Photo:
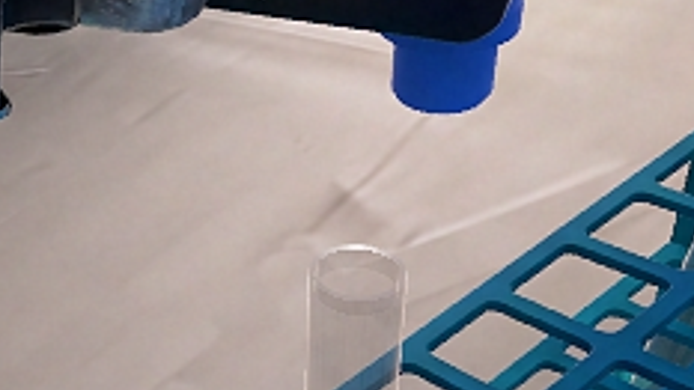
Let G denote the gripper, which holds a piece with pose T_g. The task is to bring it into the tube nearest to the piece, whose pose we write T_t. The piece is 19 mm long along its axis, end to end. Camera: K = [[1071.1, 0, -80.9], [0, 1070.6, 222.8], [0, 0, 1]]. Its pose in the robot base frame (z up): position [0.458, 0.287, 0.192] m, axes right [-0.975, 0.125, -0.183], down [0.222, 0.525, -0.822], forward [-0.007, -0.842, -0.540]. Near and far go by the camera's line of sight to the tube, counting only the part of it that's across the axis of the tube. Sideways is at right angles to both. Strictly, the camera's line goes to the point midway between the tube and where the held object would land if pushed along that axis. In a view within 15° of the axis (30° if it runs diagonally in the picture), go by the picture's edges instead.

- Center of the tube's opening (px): [357, 272]
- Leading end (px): [440, 94]
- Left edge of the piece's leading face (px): [390, 93]
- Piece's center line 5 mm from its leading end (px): [444, 52]
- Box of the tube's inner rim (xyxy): [315, 249, 399, 296]
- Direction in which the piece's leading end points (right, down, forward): [0.18, 0.82, 0.55]
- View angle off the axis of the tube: 52.9°
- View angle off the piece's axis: 61.3°
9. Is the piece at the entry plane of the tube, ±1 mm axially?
No
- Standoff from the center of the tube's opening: 26.8 mm
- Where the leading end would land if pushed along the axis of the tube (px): [423, 288]
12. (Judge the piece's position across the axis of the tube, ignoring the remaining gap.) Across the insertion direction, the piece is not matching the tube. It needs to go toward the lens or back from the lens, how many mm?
Back from the lens, 2.2 mm.
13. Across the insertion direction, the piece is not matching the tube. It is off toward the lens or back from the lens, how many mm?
Toward the lens, 2.2 mm.
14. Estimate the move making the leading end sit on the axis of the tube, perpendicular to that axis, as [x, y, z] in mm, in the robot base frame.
[5.6, -5.6, 0.0]
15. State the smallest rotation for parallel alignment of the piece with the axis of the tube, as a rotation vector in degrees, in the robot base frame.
[1, 0, 0]
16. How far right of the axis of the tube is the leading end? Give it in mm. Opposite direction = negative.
7.6
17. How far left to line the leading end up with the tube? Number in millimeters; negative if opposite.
7.6
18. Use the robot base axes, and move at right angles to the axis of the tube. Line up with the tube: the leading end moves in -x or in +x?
+x
